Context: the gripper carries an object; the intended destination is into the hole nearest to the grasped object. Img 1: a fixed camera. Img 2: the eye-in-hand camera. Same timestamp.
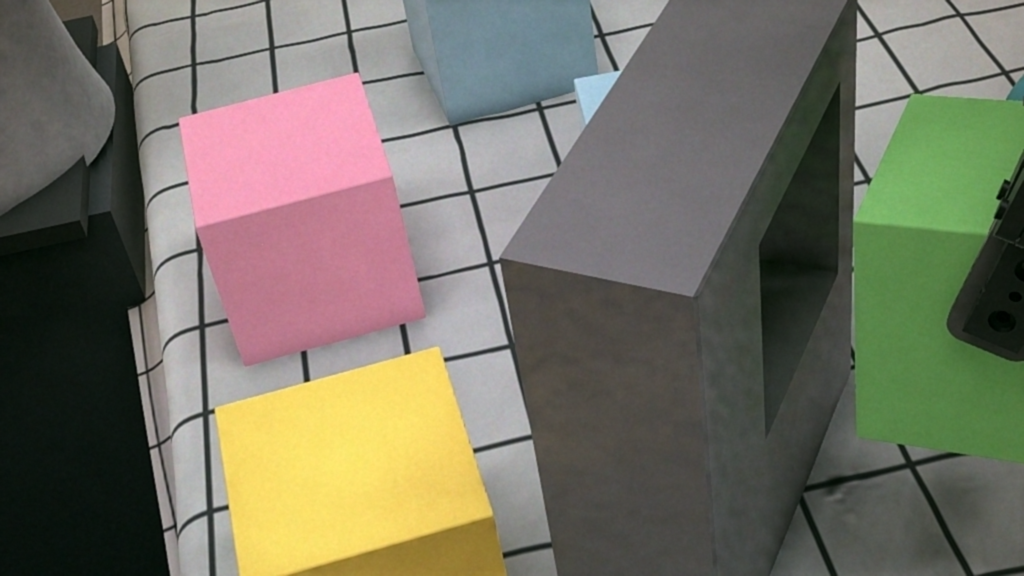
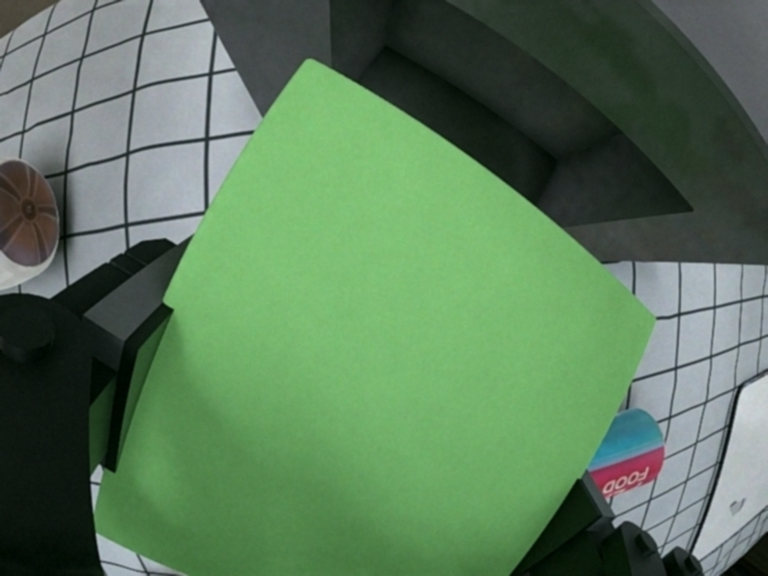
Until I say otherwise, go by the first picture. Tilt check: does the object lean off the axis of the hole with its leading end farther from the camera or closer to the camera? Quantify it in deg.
0.5° farther
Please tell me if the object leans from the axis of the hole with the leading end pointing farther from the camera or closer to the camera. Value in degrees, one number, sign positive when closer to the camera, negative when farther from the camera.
-0.5
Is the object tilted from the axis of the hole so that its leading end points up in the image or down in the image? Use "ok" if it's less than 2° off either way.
Down
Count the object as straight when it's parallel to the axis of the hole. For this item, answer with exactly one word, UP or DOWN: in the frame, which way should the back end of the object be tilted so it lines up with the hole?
DOWN
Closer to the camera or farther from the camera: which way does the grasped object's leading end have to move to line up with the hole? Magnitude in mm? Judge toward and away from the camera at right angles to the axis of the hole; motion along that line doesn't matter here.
3 mm closer
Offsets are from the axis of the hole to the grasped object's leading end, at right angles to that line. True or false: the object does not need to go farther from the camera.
True
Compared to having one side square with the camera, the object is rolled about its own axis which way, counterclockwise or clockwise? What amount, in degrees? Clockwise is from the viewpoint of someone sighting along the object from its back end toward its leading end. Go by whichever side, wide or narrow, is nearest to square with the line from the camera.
33.4° counterclockwise
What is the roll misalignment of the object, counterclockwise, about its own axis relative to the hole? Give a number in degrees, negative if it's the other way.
-8.1
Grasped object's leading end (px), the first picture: (883, 262)
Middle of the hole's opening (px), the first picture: (802, 260)
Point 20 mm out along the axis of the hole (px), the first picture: (873, 274)
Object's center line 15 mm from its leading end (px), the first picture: (938, 268)
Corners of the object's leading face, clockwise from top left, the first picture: (910, 92), (909, 297), (855, 438), (852, 220)
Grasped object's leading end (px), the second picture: (438, 224)
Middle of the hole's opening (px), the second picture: (466, 136)
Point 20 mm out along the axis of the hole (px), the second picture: (423, 207)
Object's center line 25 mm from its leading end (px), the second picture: (383, 327)
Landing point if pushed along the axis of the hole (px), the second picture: (484, 147)
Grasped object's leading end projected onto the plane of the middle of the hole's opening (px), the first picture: (807, 248)
